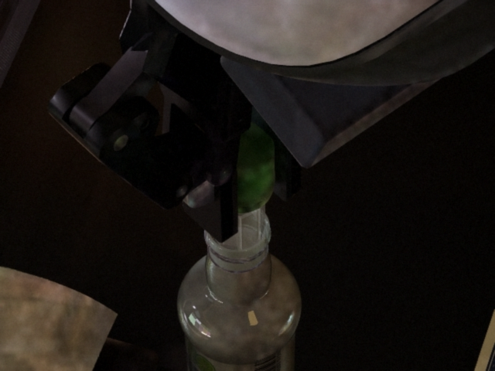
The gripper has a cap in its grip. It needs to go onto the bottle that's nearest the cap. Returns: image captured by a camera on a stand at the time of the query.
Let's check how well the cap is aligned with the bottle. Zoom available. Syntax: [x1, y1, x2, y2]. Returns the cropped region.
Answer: [190, 140, 310, 260]
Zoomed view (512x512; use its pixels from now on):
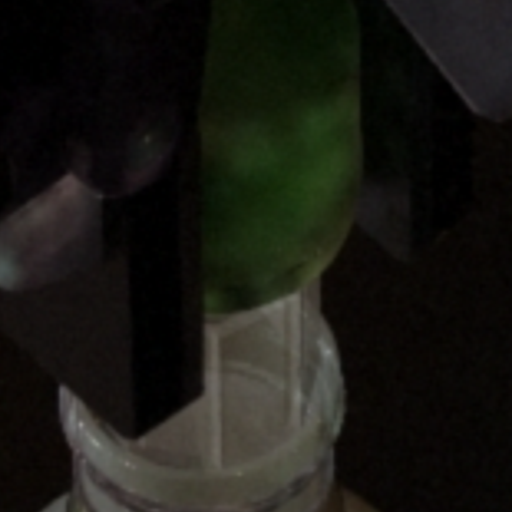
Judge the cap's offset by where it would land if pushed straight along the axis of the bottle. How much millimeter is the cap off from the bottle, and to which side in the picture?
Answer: 1 mm to the right
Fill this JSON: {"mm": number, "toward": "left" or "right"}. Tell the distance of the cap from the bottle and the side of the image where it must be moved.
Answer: {"mm": 1, "toward": "left"}
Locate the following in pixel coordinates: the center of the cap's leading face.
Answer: (206, 197)
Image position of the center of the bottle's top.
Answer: (198, 242)
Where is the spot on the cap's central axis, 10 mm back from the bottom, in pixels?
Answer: (206, 123)
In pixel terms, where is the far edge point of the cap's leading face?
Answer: (203, 80)
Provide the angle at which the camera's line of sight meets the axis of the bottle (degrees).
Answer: 38°
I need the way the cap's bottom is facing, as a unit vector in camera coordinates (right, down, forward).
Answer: [0.00, 0.61, 0.79]
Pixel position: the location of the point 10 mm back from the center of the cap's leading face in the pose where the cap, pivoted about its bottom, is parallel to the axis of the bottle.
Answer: (204, 122)
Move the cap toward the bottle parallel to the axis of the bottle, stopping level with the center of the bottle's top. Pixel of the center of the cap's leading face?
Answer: (208, 258)
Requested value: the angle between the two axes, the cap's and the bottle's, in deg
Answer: 1°
